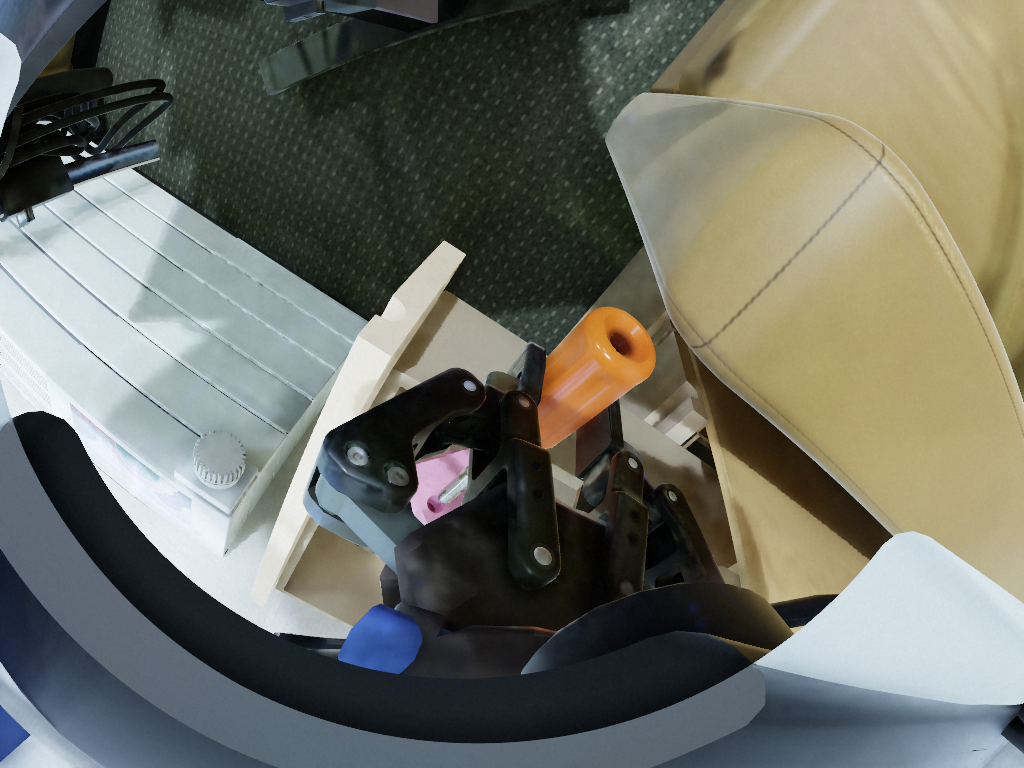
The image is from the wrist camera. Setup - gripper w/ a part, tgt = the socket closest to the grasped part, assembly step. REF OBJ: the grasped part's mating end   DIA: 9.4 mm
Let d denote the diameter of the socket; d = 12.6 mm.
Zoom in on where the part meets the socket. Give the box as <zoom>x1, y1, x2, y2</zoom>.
<zoom>400, 440, 500, 540</zoom>
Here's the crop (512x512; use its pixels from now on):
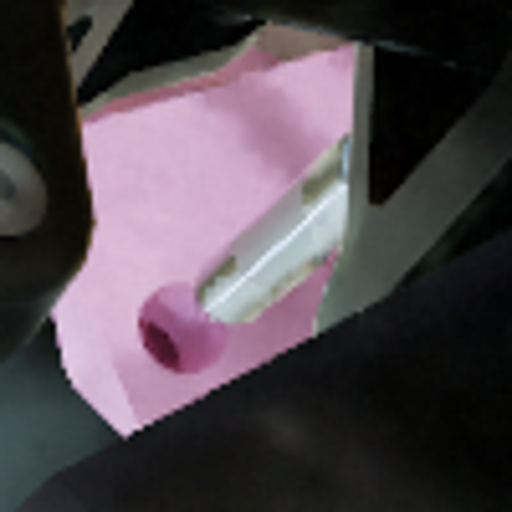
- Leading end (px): (201, 313)
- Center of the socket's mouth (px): (183, 328)
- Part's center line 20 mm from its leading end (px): (255, 267)
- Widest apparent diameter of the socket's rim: 95 px
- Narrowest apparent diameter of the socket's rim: 85 px
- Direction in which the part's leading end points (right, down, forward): [-0.45, 0.48, 0.75]
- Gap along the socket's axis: 13.3 mm
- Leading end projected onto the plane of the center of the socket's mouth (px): (166, 339)
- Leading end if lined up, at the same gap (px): (218, 302)

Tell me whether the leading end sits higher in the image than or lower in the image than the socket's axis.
Lower

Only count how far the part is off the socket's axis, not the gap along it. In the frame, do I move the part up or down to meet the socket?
up

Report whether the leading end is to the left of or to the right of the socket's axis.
Left

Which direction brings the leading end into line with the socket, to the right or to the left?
Right
